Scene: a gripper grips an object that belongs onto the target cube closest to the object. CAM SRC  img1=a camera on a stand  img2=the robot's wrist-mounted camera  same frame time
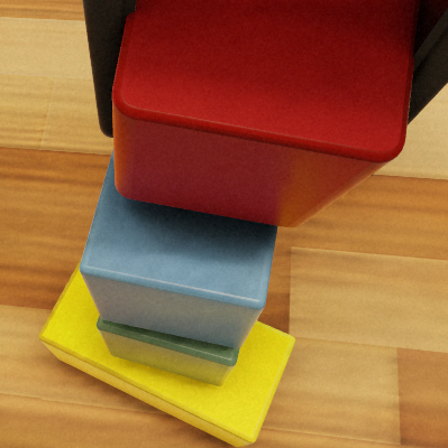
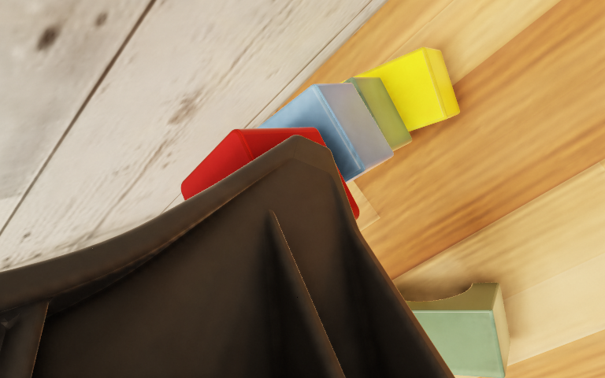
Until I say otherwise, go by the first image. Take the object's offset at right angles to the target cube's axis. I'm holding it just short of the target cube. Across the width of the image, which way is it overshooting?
To the right.

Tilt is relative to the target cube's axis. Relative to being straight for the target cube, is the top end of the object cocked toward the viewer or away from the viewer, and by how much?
Toward the viewer, 11°

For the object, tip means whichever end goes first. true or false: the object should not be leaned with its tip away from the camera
true

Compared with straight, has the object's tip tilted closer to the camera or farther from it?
Farther from the camera.

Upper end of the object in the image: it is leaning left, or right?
right

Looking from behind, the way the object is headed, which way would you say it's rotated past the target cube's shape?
Counterclockwise.

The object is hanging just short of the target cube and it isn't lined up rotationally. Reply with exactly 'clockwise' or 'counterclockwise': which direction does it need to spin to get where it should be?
clockwise

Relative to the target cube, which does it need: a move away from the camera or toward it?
toward

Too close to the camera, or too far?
Too far.

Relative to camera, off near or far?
Far
